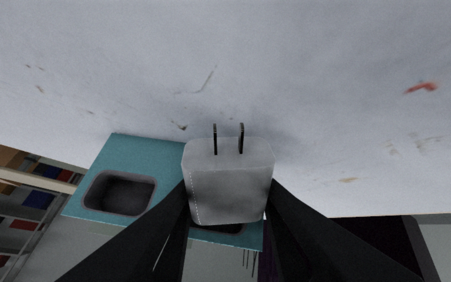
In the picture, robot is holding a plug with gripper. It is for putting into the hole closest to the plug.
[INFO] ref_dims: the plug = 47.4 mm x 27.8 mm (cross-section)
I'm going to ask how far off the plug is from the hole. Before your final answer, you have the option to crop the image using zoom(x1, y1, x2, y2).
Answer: zoom(150, 90, 330, 270)
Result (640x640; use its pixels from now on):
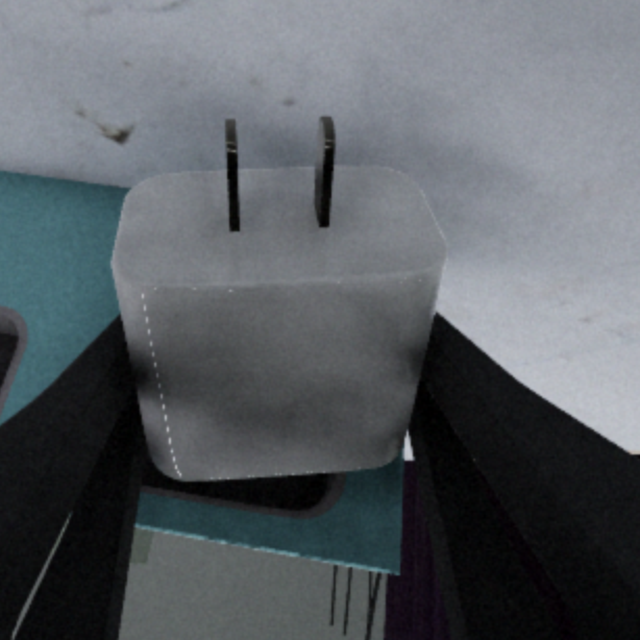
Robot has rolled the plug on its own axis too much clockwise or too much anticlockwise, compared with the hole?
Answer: anticlockwise
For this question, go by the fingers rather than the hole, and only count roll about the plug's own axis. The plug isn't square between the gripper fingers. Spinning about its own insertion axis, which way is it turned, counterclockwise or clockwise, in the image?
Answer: counterclockwise
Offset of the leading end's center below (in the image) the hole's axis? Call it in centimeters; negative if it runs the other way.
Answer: 0.05
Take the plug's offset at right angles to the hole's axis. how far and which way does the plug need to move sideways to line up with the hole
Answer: 11.2 mm left
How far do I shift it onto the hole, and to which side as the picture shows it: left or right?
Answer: 11.2 mm to the left
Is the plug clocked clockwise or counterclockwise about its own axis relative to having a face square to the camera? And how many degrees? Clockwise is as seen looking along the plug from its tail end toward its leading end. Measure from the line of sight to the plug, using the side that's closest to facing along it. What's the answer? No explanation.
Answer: counterclockwise, 5.3°
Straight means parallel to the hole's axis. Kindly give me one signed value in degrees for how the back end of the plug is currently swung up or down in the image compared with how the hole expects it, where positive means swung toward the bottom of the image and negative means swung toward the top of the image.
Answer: -23.0°
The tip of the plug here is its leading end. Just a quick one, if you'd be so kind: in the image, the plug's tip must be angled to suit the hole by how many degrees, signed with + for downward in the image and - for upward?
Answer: -23.0°
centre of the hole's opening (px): [220, 416]
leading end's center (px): [275, 412]
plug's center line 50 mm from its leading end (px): [278, 209]
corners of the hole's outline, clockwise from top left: [124, 329], [345, 363], [332, 519], [82, 474]
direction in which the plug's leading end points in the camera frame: [0.00, 0.82, 0.57]
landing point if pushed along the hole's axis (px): [274, 419]
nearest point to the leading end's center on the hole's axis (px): [217, 409]
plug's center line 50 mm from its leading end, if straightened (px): [280, 330]
